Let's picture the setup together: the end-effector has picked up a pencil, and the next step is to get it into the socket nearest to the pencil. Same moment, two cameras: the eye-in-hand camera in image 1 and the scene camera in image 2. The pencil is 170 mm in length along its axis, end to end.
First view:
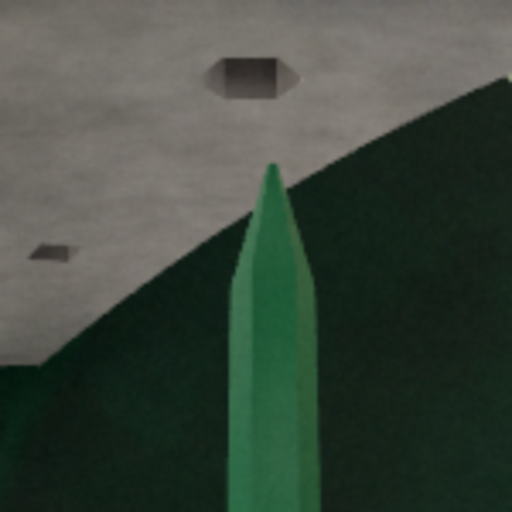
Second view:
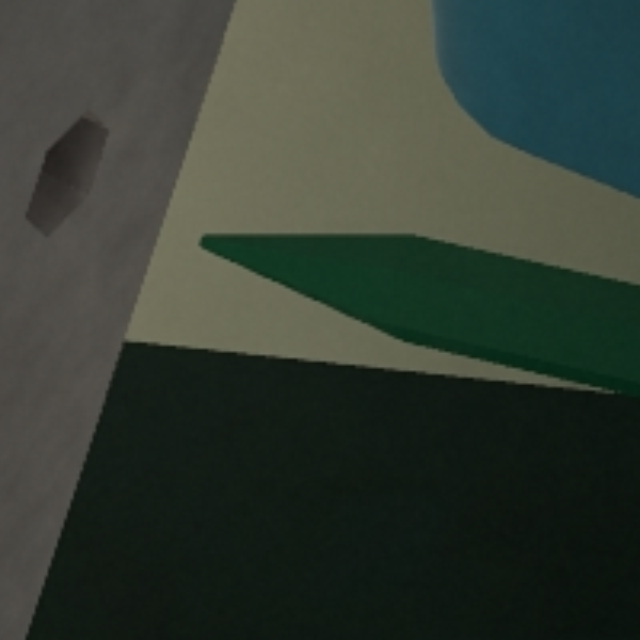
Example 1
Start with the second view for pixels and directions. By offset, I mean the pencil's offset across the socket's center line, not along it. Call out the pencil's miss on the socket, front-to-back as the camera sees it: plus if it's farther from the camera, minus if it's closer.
+3.3 mm
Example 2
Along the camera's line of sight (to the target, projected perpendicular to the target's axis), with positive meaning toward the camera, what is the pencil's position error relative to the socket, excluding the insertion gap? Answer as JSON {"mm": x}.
{"mm": -3.3}
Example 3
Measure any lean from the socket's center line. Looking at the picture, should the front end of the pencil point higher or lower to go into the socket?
higher
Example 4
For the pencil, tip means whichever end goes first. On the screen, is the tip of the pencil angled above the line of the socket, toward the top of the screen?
No
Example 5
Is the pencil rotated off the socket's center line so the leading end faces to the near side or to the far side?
Far side
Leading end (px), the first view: (272, 165)
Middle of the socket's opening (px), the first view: (250, 79)
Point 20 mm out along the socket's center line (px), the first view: (251, 245)
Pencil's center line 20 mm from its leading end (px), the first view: (273, 311)
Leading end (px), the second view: (203, 241)
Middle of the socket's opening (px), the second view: (67, 173)
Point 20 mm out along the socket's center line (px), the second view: (320, 299)
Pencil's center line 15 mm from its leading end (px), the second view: (384, 283)
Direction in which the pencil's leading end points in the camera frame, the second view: [-0.72, -0.17, 0.67]
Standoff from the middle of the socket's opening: 9.6 mm
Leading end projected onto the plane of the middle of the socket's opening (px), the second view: (84, 182)
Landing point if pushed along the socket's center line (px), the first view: (271, 91)
